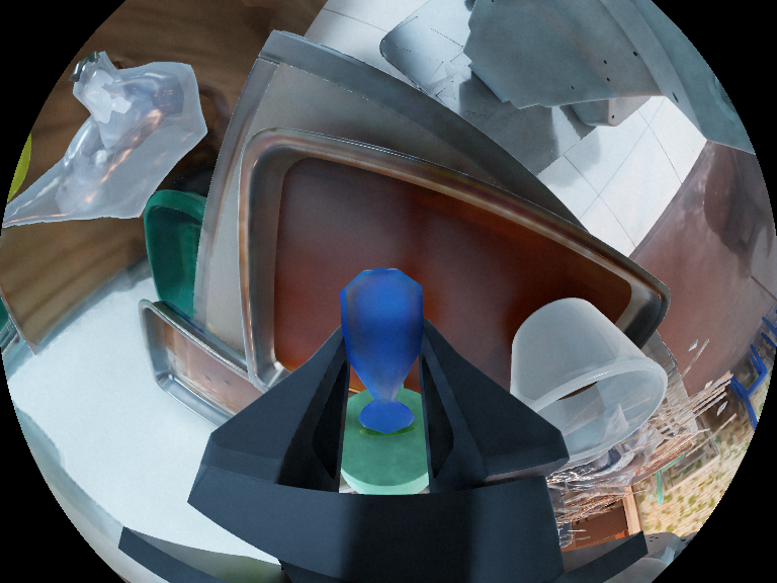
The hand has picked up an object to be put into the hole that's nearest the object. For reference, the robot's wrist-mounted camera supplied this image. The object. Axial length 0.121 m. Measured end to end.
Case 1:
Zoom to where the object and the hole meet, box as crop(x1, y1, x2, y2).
crop(240, 230, 510, 500)
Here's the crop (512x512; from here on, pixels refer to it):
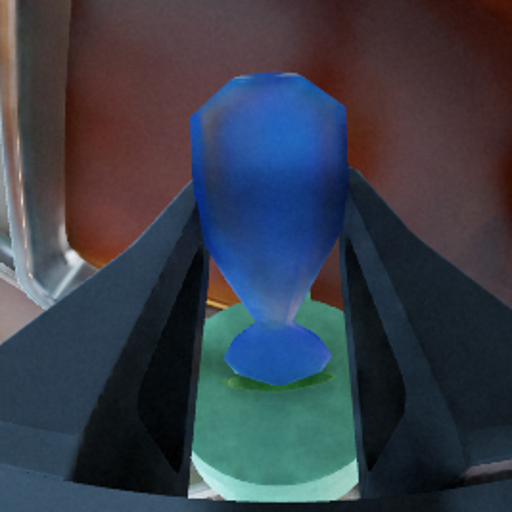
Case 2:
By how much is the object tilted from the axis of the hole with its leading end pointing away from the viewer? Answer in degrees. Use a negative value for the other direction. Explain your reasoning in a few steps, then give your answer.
If it were straight, the object would be seen about 29° from end-on
It's seen about 22° from end-on
Its back end leans 29 - 22 = 7° toward the viewer, so its leading end points away from the viewer
Answer: 7
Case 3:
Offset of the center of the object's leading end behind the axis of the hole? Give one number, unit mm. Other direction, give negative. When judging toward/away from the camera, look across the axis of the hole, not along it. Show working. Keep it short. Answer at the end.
Leading end at (279, 381), hole at (278, 381)
Gap along the axis ≈ 6.7 mm
Pushed straight in, it lands at (279, 390)
Its miss has a component of 9.0 px toward the viewer
Scale that way ≈ 2.39 px/mm
Offset = 9.0 / 2.39 = 3.8 mm
Answer: -3.8
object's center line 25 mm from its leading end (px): (277, 351)
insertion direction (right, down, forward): [0.03, 0.85, 0.53]
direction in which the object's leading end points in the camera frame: [0.01, 0.79, 0.62]
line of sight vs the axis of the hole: 29°
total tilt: 6°
